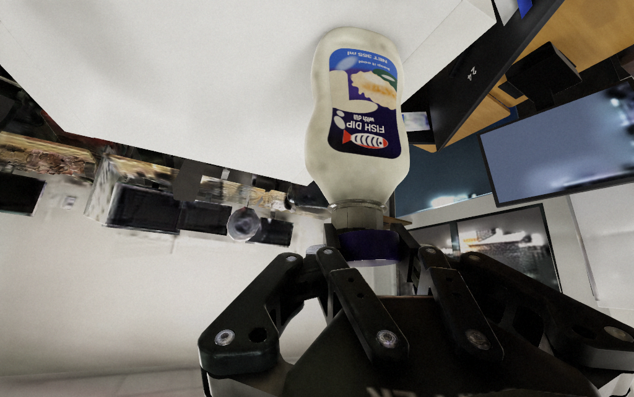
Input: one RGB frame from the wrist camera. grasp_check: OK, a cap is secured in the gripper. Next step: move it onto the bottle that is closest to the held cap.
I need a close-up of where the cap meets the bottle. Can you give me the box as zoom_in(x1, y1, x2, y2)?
zoom_in(300, 160, 440, 300)
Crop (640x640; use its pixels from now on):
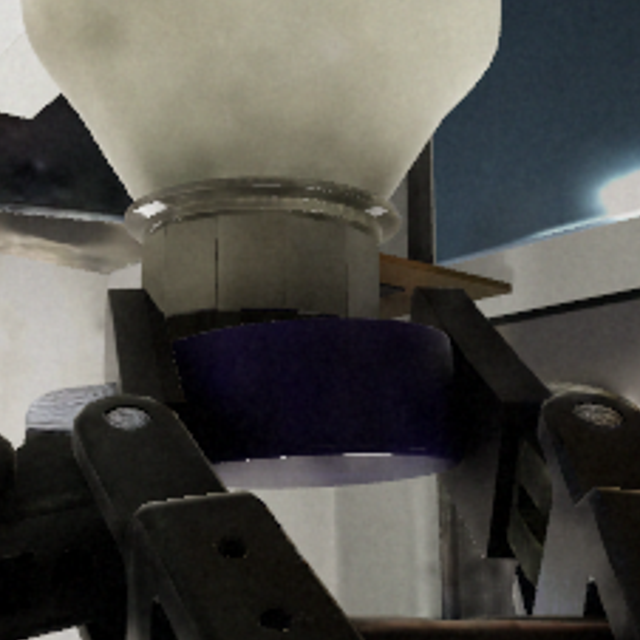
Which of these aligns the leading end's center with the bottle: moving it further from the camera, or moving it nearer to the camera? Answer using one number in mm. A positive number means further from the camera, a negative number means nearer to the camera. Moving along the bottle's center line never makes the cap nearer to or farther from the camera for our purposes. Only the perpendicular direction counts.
6
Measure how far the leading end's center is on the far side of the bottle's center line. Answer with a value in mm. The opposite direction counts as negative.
-6
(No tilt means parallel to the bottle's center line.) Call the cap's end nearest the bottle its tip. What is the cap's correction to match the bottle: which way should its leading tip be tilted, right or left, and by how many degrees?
Right, 5 degrees
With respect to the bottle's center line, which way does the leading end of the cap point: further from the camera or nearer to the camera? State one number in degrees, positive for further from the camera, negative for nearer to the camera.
1
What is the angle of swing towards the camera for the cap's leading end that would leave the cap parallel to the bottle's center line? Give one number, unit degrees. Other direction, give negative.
1
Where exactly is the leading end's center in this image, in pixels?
(297, 349)
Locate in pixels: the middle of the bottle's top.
(259, 334)
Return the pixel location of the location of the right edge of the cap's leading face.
(449, 343)
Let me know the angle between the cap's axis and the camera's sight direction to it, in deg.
78°
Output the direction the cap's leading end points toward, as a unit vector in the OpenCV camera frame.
[-0.01, -0.93, 0.36]
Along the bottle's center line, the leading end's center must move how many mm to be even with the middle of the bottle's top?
3 mm
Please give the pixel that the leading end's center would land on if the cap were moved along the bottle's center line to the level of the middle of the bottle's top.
(297, 327)
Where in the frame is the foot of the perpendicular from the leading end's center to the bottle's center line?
(259, 356)
